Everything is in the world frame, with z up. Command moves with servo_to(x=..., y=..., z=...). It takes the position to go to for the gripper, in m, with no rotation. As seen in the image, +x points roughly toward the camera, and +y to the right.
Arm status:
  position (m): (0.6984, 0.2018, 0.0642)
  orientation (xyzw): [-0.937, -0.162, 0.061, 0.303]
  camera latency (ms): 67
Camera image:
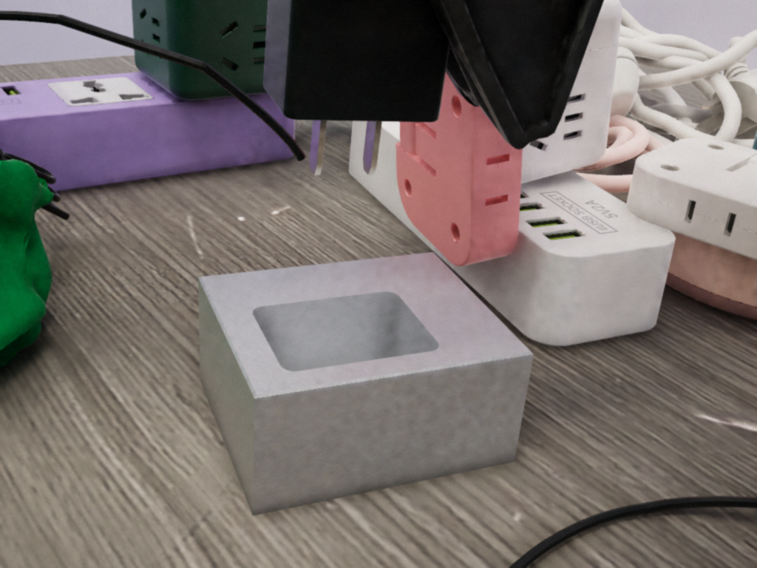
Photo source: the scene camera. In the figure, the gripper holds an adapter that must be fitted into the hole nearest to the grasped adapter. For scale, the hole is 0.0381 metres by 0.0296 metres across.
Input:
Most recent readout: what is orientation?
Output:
[-0.937, -0.162, 0.061, 0.303]
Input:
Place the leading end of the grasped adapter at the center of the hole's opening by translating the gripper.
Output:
servo_to(x=0.7075, y=0.2052, z=0.0289)
